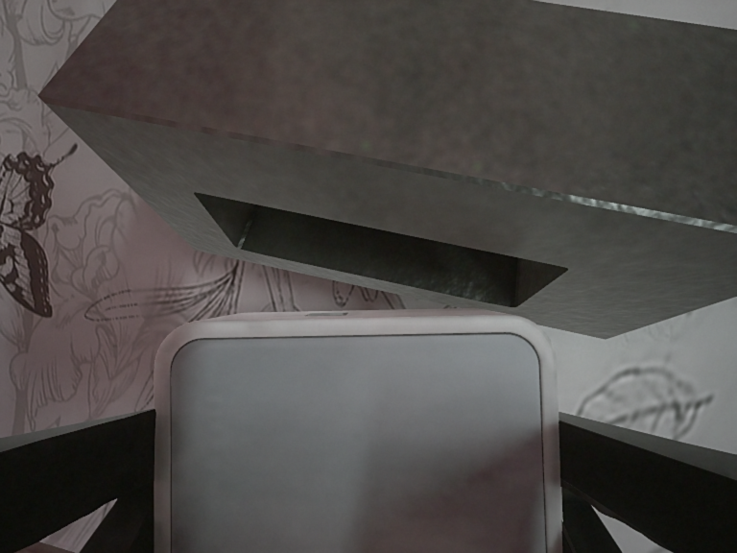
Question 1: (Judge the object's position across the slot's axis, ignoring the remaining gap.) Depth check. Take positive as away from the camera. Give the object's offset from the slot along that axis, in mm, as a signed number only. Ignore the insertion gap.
+2
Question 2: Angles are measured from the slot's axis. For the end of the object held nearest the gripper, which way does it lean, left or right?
right
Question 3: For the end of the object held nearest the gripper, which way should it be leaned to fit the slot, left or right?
left
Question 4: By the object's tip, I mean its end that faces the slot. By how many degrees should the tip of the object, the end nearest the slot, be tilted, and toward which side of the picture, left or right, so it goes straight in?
15.3° to the right
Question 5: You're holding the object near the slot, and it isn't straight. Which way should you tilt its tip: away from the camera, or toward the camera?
away
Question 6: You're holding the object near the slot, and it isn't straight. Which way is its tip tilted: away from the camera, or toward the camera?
toward
